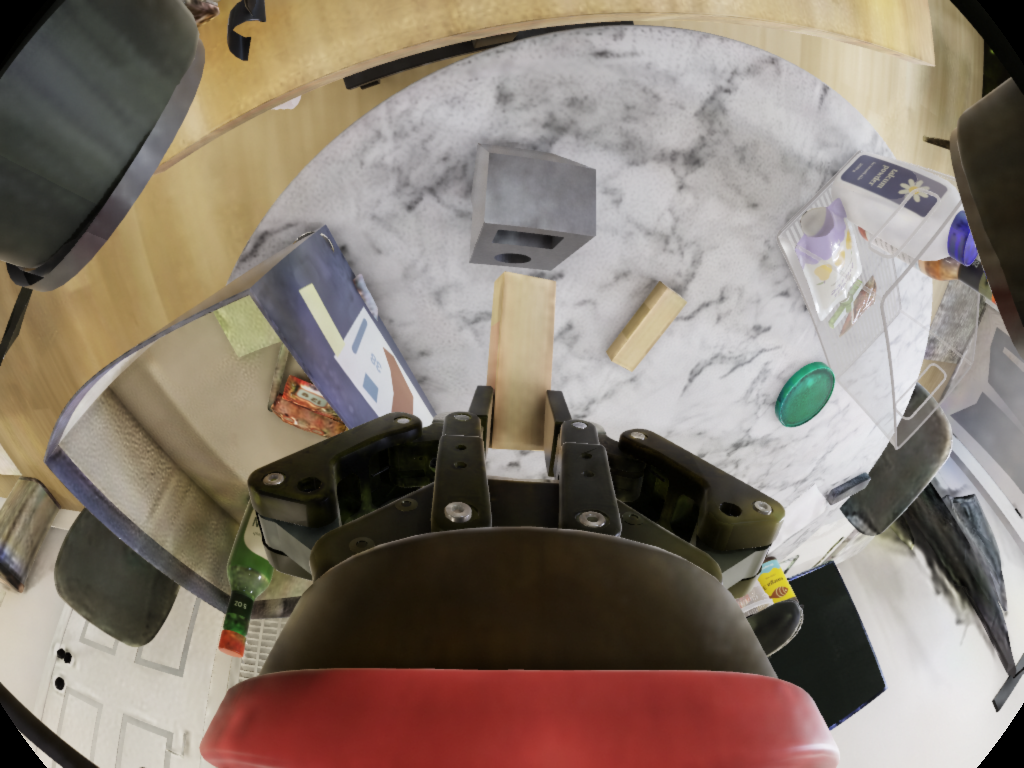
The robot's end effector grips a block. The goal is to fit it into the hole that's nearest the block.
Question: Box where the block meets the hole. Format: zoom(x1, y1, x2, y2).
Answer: zoom(360, 180, 720, 540)
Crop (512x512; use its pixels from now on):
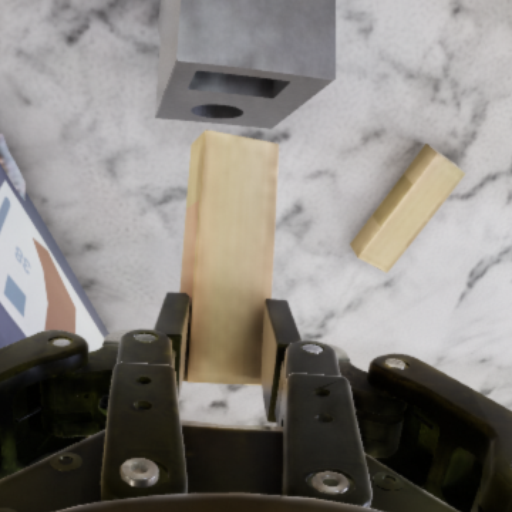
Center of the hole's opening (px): (237, 85)
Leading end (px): (234, 143)
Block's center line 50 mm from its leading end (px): (224, 302)
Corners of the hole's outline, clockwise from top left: (196, 70), (291, 81), (273, 98), (187, 89)
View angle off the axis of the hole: 72°
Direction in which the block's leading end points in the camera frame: [0.07, -0.99, 0.10]
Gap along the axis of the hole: 19.6 mm
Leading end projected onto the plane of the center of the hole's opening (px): (237, 84)
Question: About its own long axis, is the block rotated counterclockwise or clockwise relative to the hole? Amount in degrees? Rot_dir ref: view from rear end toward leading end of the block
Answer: Clockwise, 8°
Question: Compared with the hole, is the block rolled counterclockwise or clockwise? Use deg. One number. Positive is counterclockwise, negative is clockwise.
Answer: -8
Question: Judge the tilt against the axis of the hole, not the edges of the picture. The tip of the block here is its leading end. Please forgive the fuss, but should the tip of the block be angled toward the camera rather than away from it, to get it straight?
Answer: Yes
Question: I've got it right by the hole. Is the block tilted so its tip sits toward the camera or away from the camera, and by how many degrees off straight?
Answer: Tip away from the camera, 7°
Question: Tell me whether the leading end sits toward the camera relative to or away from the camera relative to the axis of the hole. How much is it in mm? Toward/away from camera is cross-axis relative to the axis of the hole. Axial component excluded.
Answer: Toward, 0.6 mm
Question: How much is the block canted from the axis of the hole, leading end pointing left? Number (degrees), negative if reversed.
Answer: -1
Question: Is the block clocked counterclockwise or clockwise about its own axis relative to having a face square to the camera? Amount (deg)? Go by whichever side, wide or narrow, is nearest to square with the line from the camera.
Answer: Clockwise, 20°
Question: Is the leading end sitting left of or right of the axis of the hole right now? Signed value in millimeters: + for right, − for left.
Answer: -0.1
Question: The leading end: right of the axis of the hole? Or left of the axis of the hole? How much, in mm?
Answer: Left, 0.1 mm
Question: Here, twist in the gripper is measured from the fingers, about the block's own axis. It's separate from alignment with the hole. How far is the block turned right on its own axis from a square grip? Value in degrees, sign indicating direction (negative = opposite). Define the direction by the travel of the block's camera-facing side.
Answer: 18
